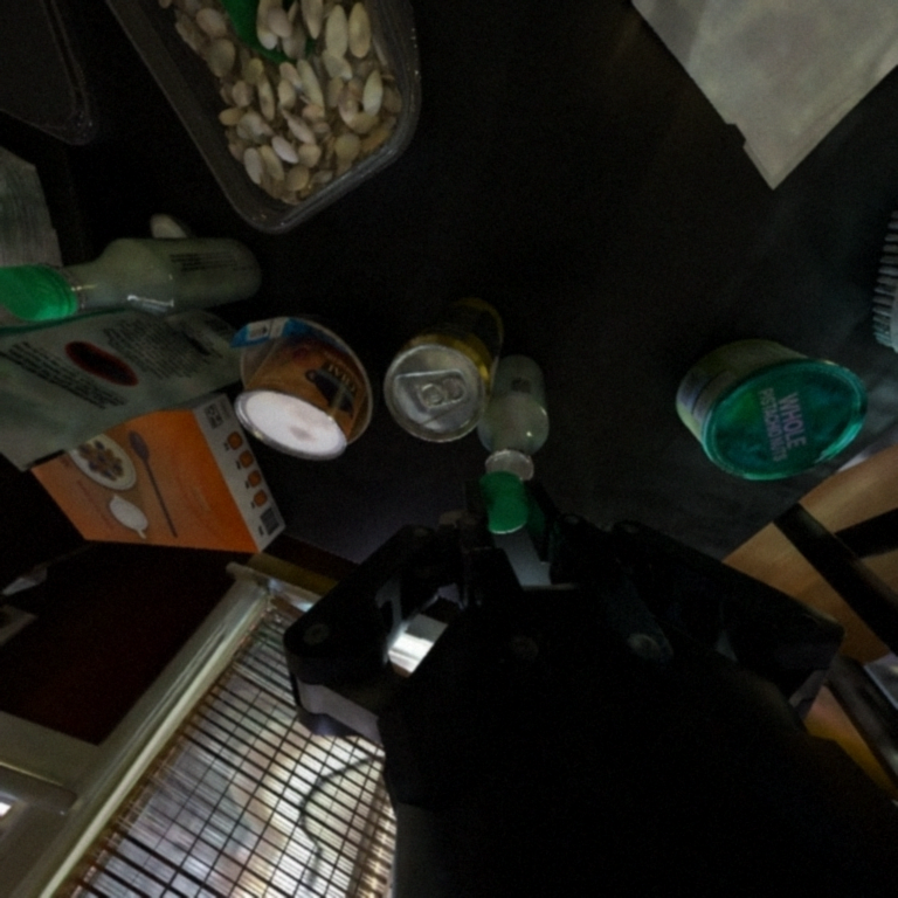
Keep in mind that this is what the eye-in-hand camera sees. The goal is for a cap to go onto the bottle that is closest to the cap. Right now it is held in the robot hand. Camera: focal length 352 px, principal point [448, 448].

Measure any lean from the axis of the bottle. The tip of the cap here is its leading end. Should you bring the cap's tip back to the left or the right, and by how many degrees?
The right, 12°
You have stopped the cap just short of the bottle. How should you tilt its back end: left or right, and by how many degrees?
Left, 12°
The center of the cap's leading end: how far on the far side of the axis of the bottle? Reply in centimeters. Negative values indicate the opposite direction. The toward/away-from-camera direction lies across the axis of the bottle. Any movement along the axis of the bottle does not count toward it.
-0.08
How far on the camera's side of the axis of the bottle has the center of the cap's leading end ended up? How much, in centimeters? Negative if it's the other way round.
+0.08
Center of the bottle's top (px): [507, 486]
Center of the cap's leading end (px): [498, 489]
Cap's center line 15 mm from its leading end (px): [503, 510]
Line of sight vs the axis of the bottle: 37°
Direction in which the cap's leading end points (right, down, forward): [-0.02, -0.55, 0.83]
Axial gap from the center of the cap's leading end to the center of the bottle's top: 0.44 cm
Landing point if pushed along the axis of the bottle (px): [499, 484]
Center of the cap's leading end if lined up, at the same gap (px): [507, 492]
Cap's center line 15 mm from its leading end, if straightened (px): [496, 509]
